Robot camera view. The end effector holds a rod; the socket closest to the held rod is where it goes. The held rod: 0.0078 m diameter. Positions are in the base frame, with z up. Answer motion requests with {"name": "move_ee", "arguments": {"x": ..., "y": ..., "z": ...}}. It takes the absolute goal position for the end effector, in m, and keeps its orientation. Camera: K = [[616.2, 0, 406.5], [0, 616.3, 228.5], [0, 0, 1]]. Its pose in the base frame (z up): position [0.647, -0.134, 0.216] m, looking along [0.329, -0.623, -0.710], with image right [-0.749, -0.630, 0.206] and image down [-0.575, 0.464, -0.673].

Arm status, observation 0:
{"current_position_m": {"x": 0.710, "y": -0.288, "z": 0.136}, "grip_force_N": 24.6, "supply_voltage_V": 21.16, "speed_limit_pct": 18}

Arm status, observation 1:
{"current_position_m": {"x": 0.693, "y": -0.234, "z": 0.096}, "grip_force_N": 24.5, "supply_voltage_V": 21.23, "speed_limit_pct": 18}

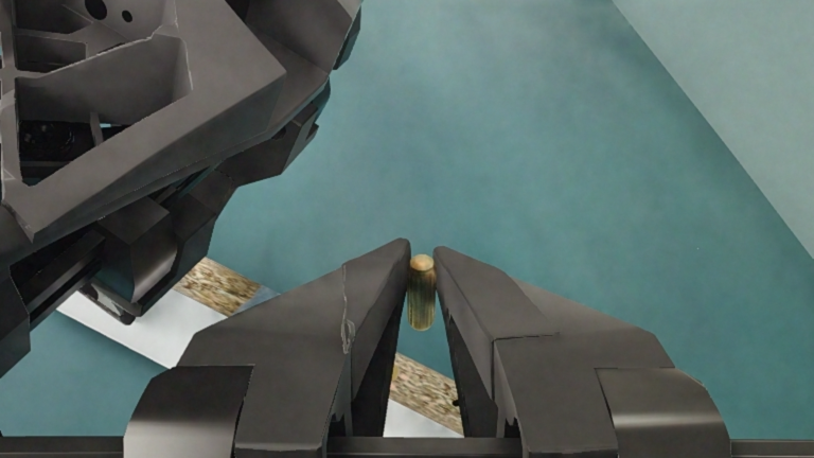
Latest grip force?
24.5 N
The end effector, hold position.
{"name": "move_ee", "arguments": {"x": 0.693, "y": -0.234, "z": 0.096}}
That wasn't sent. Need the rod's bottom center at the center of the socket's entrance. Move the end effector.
{"name": "move_ee", "arguments": {"x": 0.695, "y": -0.226, "z": 0.076}}
